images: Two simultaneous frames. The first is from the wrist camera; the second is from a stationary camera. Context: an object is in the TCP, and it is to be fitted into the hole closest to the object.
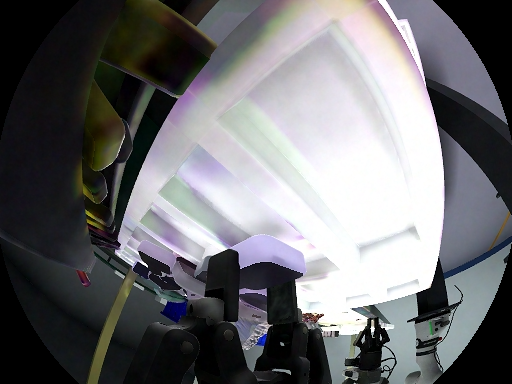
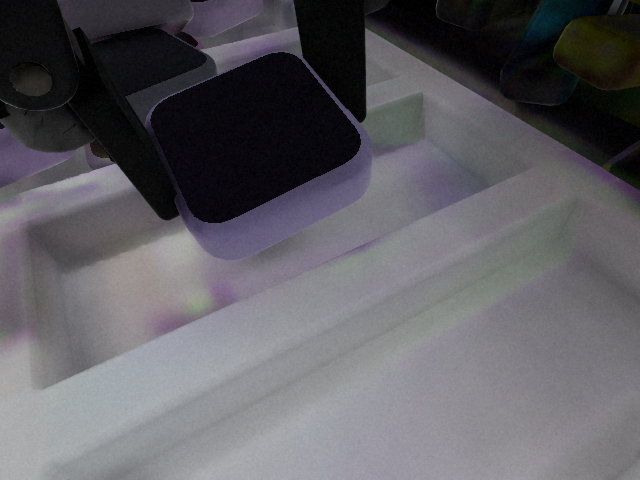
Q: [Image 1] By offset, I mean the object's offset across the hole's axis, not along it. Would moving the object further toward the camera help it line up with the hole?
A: Yes
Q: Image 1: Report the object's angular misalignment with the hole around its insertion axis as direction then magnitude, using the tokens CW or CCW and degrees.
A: CW 2
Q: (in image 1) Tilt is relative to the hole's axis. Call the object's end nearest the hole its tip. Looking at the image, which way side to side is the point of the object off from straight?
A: Left
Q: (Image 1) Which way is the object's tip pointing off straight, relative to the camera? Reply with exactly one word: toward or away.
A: away
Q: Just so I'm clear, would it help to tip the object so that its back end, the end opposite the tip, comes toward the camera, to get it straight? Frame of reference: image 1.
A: No
